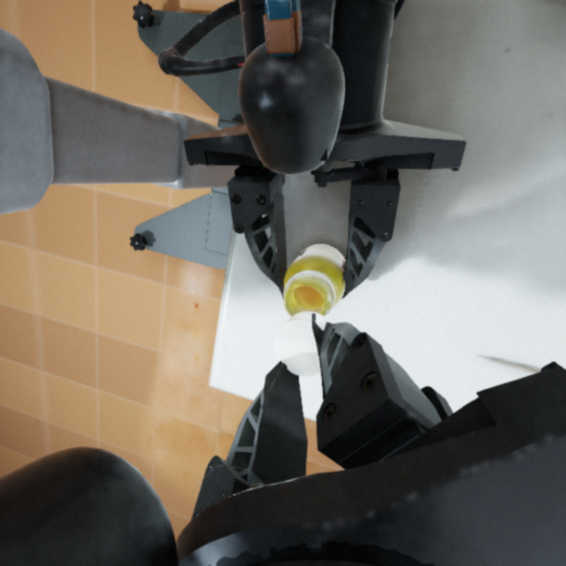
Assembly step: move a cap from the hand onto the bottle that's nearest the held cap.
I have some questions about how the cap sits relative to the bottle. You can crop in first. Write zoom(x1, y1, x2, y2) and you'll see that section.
zoom(210, 240, 380, 410)
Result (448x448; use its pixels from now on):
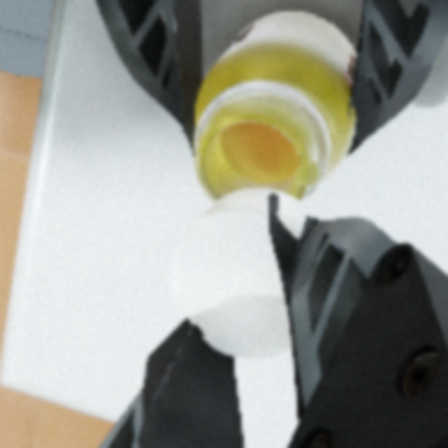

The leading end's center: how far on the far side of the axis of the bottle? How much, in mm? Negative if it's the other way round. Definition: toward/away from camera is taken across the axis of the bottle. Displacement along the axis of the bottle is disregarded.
14.2

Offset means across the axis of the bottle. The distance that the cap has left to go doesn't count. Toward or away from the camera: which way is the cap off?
Away from the camera

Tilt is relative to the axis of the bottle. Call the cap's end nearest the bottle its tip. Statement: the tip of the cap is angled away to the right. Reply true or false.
true

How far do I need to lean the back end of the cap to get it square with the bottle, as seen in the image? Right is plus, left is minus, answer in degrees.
7°

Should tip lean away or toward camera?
toward

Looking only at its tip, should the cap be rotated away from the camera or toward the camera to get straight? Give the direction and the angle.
Toward the camera, 6°
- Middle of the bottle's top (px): (255, 170)
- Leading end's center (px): (262, 259)
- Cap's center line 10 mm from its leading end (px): (251, 275)
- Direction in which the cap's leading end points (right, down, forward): [0.31, -0.16, 0.94]
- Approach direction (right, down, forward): [0.22, -0.29, 0.93]
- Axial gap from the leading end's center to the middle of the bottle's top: 10.6 mm
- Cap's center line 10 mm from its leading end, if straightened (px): (255, 281)
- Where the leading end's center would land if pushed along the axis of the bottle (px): (269, 237)
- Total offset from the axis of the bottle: 16.4 mm
